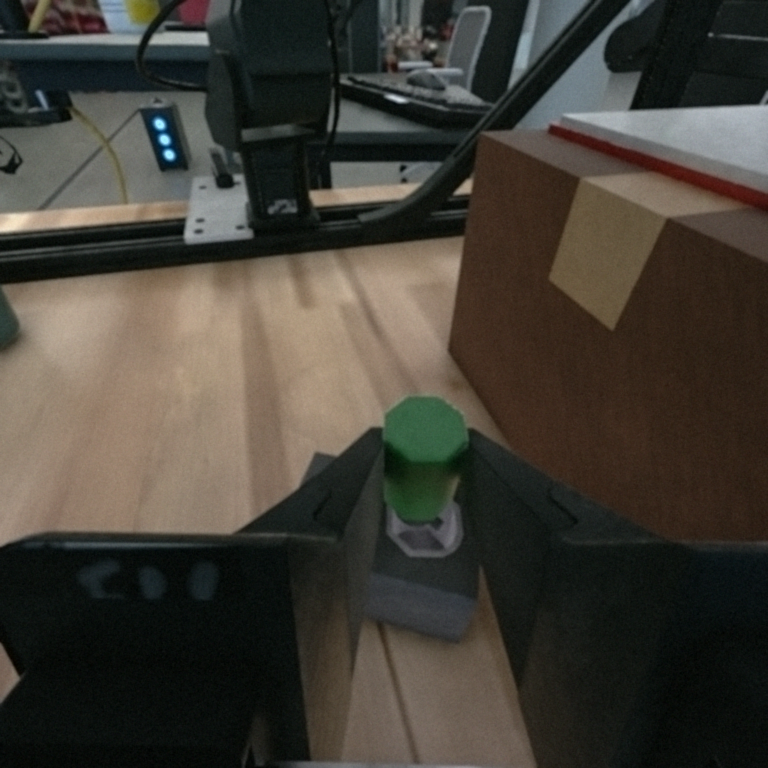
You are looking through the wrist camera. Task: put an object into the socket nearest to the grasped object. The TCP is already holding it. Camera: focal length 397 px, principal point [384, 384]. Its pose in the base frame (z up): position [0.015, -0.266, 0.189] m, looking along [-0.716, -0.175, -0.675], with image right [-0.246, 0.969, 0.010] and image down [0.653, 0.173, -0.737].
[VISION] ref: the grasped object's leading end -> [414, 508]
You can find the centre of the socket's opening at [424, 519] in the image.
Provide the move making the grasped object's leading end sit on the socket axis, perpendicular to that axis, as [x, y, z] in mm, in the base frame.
[1.3, 3.5, 0.0]
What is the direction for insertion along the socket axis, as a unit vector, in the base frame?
[0.00, 0.00, -1.00]
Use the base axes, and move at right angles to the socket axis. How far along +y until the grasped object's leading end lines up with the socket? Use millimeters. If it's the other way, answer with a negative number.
3.5
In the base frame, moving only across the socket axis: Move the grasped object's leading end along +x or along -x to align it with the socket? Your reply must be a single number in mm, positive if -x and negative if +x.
-1.3
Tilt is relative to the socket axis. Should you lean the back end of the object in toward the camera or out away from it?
away
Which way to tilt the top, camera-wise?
Away from the camera.
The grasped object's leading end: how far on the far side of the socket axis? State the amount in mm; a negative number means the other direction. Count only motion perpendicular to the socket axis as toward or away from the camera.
1.5
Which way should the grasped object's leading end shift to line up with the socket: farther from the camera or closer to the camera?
Closer
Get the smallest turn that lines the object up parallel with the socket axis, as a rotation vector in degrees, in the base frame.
[1, -6, 0]
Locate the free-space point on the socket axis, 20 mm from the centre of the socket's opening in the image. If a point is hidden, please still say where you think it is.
[429, 485]
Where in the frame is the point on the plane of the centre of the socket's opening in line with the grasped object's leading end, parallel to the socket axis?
[414, 513]
